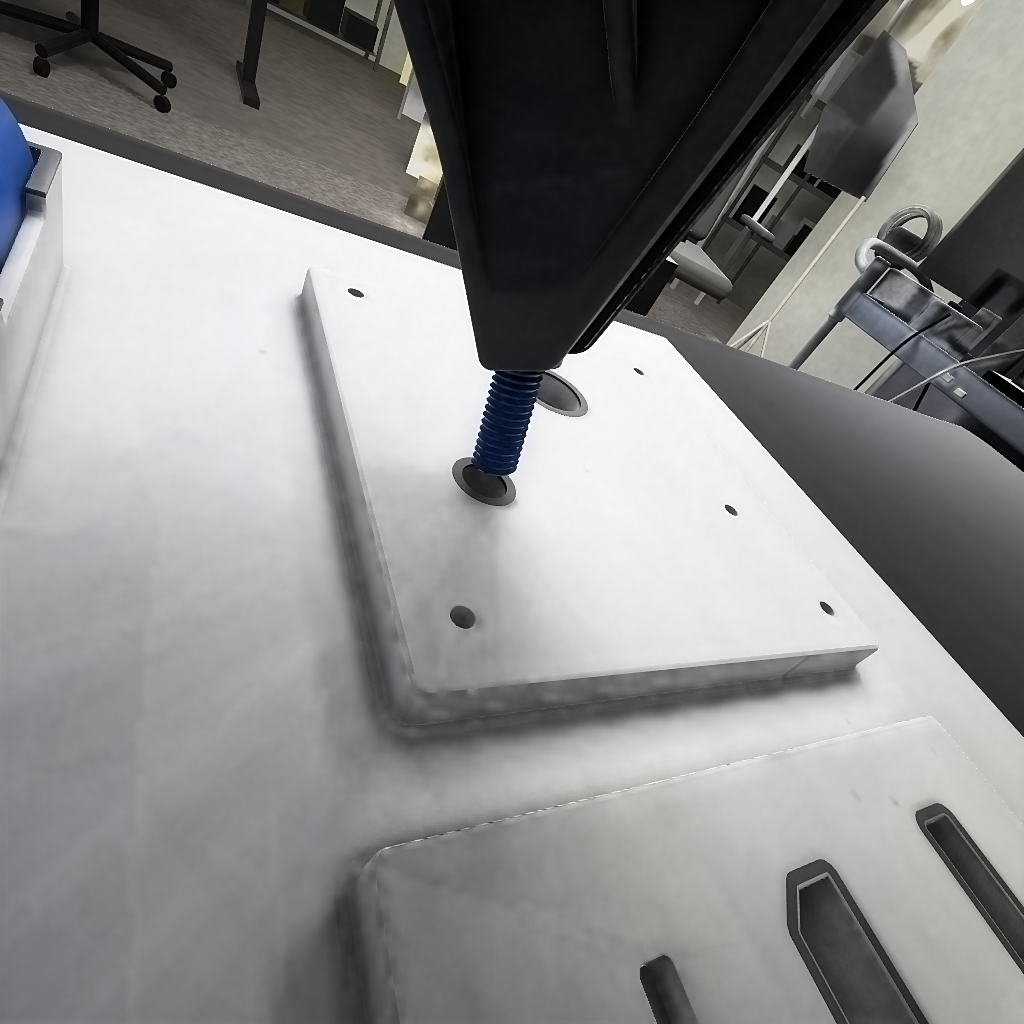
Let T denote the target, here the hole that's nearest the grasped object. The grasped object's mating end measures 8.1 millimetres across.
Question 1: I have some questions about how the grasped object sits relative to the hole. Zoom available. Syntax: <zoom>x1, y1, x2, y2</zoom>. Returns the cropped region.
<zoom>410, 360, 580, 530</zoom>
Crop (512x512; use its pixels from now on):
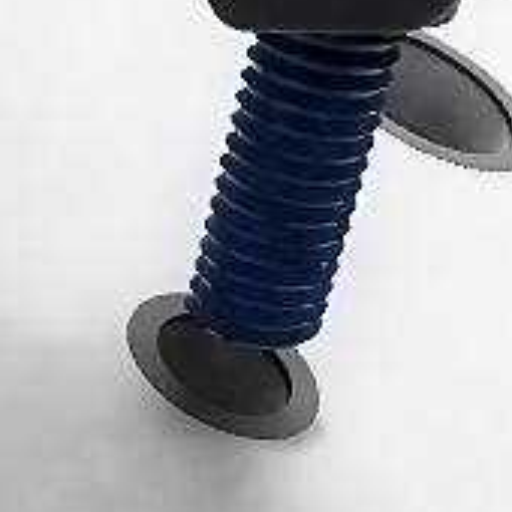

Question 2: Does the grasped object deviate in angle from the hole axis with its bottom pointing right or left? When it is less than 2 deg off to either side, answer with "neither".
right

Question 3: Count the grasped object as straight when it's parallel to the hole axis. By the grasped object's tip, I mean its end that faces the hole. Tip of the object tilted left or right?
Right

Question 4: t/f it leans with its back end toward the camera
false
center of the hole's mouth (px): (225, 363)
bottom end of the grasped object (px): (251, 319)
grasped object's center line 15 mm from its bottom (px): (316, 79)
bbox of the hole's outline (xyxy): [156, 312, 292, 416]
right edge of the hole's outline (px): (290, 400)
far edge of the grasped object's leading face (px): (267, 294)
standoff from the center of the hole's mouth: 3 mm
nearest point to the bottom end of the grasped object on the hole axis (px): (248, 322)
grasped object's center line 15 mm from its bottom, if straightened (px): (367, 115)
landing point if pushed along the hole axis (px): (228, 361)
